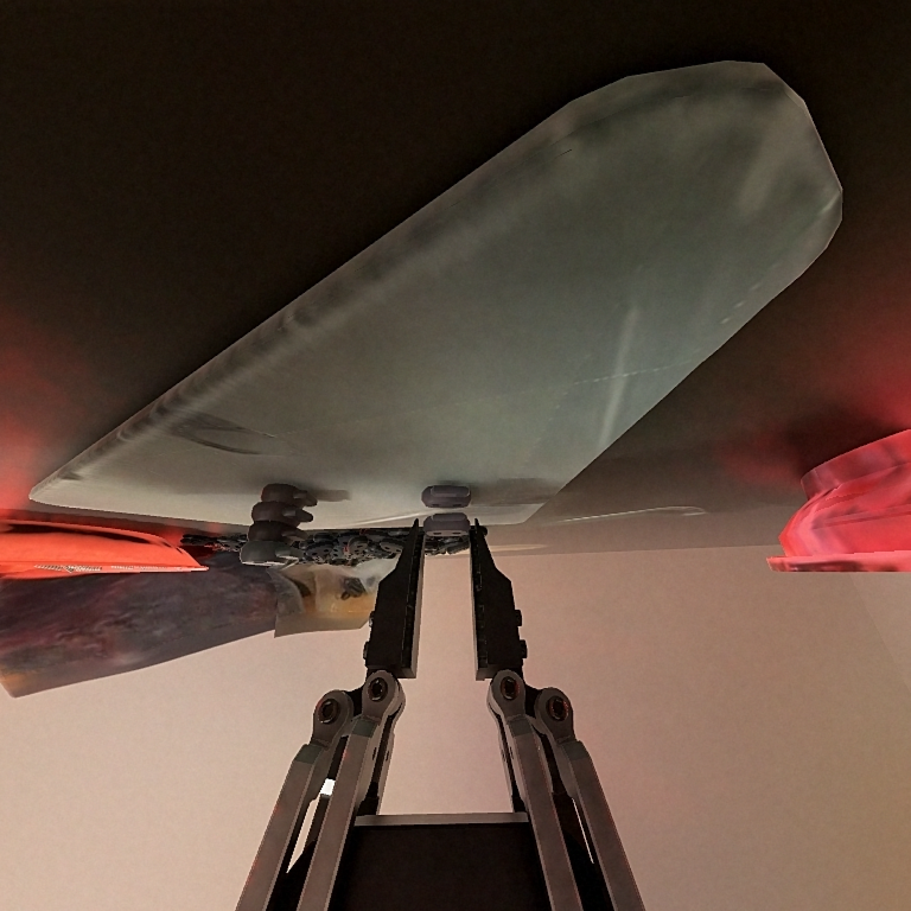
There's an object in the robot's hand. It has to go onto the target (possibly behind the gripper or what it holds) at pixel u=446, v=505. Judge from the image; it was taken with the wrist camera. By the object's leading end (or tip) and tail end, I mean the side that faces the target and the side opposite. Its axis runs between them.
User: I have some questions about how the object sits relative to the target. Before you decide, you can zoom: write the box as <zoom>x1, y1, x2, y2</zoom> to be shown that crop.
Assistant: <zoom>390, 440, 510, 560</zoom>
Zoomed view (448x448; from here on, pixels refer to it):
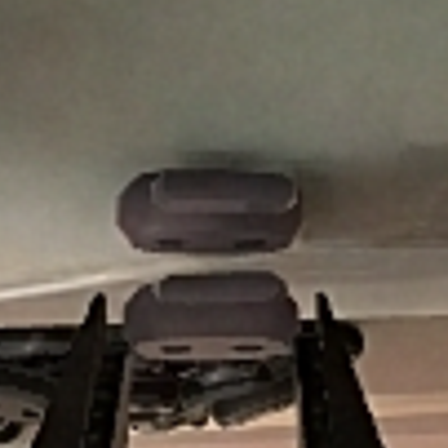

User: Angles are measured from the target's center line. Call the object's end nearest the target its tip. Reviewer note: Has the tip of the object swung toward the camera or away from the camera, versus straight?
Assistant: The tip has swung 5° away from the camera.

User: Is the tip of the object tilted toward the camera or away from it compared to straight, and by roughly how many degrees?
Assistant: Away from the camera, 5°

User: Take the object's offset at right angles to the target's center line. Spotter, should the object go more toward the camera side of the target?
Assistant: Yes

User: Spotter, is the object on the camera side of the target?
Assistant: No
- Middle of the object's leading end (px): (210, 292)
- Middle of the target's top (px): (211, 243)
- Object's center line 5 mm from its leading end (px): (210, 331)
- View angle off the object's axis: 74°
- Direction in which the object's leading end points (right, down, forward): [-0.01, -0.88, 0.47]
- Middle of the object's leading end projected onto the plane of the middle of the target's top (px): (210, 270)
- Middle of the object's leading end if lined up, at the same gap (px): (212, 267)
